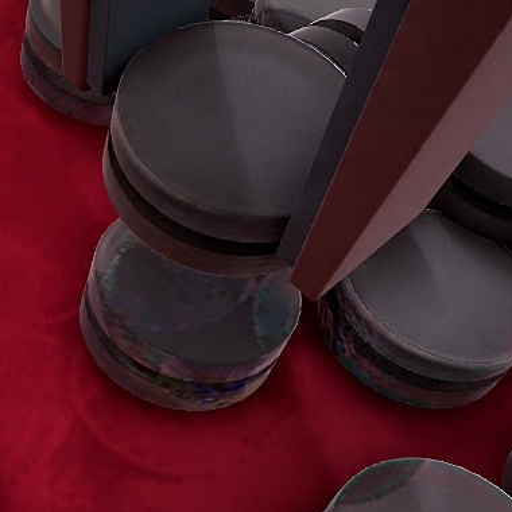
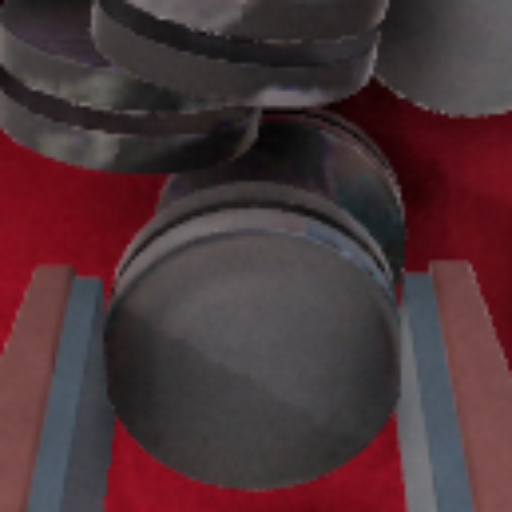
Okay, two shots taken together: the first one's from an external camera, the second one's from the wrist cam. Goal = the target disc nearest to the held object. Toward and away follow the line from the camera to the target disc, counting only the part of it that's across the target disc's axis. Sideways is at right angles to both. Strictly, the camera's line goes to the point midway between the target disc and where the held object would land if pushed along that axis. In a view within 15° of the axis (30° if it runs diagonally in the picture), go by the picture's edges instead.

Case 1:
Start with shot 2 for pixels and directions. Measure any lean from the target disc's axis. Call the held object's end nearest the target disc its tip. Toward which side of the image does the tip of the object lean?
Left
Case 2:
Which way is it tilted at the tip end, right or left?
left
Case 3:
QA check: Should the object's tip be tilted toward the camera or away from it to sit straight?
The tip should be tilted 6° away from the camera.
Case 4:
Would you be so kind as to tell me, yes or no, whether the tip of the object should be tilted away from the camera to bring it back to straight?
Yes
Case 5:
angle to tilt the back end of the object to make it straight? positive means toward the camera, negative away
+6°
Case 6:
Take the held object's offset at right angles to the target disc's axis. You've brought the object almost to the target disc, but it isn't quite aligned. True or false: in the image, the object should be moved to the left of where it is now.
False
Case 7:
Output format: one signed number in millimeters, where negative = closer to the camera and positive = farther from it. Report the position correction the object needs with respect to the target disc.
-2
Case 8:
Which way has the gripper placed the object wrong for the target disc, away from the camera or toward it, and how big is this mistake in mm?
Away from the camera, 2 mm.
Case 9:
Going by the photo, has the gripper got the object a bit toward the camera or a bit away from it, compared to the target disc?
A bit away from the camera, 2 mm.
